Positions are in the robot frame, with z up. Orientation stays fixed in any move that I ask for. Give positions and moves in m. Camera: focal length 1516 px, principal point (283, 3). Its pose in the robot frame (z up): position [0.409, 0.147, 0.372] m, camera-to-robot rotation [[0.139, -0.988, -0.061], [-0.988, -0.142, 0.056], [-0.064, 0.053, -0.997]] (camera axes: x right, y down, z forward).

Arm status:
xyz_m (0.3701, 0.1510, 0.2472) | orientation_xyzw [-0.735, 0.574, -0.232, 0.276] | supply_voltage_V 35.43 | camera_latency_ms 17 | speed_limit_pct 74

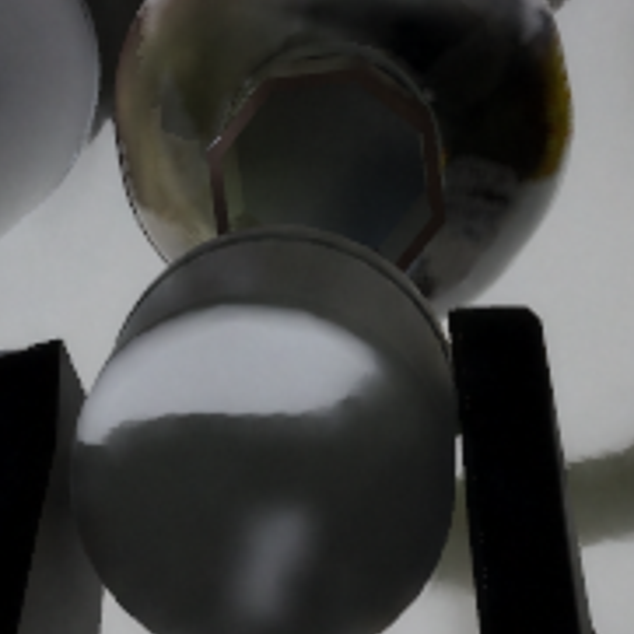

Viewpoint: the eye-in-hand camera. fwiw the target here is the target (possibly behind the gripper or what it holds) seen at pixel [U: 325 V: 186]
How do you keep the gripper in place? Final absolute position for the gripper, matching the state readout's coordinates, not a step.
(0.3701, 0.1510, 0.2472)
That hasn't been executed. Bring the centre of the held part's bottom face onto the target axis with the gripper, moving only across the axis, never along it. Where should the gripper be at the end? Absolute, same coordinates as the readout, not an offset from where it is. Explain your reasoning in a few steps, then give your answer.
Now at (0.3701, 0.1510, 0.2472)
Move by (0.0145, -0.0008, 0.0000)
x: 0.3701 + 0.0145 = 0.3846
y: 0.1510 - 0.0008 = 0.1502
z: 0.2472 + 0.0000 = 0.2472
Answer: (0.3846, 0.1502, 0.2472)
